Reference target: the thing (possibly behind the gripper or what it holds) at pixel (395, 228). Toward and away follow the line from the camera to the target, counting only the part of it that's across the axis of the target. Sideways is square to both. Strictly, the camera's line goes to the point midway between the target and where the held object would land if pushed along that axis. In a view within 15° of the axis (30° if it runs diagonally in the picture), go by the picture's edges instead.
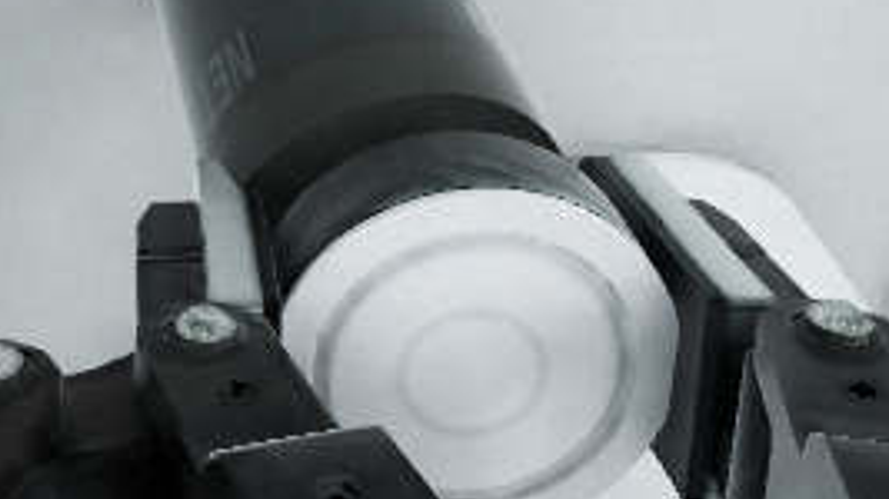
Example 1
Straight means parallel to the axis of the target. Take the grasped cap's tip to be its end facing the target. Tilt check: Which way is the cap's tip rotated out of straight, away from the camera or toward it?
The tip is rotated 18° away from the camera.
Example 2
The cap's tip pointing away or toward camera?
away
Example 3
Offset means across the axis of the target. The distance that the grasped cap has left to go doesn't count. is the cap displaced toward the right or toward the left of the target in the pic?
toward the right
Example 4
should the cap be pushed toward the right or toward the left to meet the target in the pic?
toward the left
